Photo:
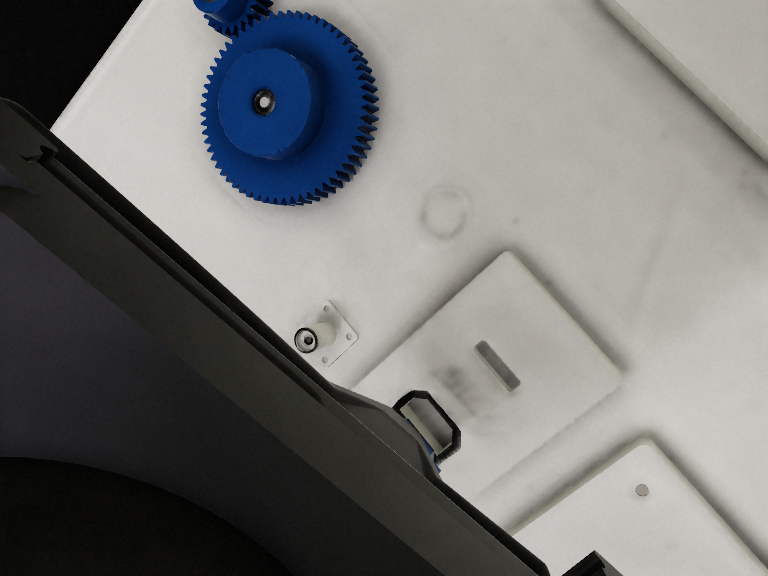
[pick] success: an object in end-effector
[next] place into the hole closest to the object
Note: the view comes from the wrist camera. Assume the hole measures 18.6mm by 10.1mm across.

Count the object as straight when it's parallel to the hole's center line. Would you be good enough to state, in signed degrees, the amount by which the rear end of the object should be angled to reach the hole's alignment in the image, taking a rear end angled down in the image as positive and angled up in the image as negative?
+4.8°
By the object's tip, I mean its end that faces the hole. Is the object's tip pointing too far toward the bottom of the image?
Yes
